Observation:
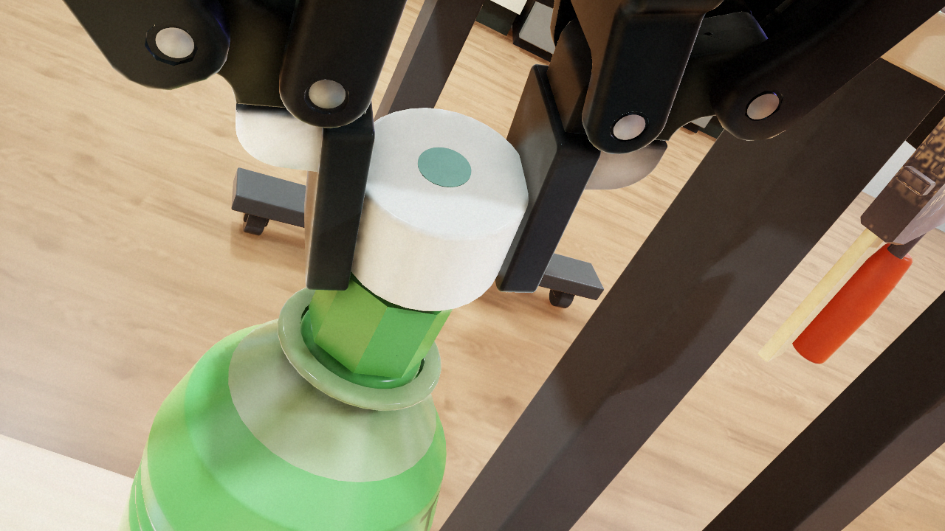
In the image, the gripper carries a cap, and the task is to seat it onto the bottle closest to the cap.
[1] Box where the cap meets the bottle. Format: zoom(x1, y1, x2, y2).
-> zoom(280, 90, 560, 370)
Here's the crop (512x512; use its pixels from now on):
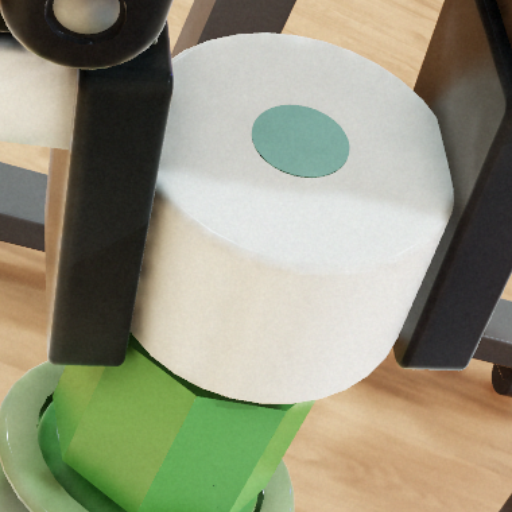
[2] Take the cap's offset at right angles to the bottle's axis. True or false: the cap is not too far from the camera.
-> False
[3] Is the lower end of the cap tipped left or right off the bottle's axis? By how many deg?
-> right, 7°
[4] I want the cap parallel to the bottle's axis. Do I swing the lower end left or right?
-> left
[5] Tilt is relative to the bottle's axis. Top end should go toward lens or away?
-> away
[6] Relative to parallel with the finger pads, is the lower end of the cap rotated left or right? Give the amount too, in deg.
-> 0°
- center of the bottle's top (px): (219,326)
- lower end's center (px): (258,284)
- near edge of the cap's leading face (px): (209,395)
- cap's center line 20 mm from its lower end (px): (299,145)
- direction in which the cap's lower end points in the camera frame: [-0.24, 0.61, 0.76]
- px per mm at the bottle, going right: 9.9
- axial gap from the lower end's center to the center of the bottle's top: 5.0 mm
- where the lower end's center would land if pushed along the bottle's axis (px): (239,321)
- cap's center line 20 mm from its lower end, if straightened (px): (342,122)
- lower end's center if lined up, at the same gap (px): (238,288)
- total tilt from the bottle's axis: 20°
